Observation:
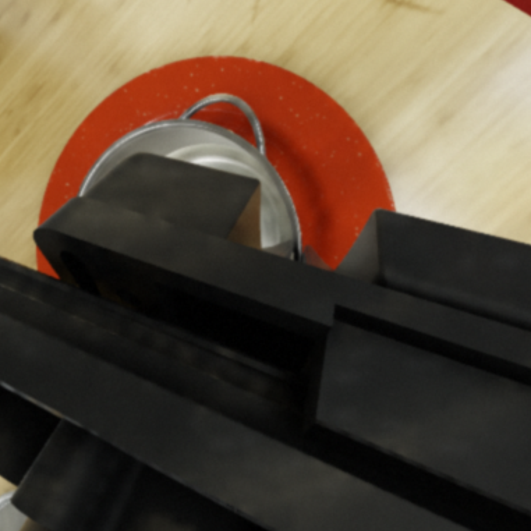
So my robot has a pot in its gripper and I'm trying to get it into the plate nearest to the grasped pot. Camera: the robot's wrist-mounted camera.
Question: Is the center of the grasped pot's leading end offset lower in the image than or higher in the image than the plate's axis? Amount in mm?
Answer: 1 mm higher
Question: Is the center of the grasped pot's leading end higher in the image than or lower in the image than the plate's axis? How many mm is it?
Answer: 1 mm higher
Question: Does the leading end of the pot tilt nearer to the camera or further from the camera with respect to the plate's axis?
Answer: nearer
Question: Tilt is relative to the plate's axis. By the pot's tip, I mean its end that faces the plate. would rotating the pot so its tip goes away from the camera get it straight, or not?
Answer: yes
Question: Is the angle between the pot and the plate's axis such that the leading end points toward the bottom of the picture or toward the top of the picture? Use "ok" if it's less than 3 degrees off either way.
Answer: up
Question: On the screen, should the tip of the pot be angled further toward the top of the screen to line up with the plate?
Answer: No
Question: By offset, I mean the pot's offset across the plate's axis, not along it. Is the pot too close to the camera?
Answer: Yes.
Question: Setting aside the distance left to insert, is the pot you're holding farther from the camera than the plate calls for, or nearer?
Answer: Nearer
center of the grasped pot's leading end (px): (211, 235)
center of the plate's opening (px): (189, 236)
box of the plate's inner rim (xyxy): [43, 64, 388, 435]
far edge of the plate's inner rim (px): (42, 236)
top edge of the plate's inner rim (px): (193, 65)
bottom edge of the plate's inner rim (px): (185, 433)
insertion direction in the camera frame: [0.25, 0.11, 0.96]
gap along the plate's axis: 5 mm
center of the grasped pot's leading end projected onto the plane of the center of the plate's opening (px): (213, 235)
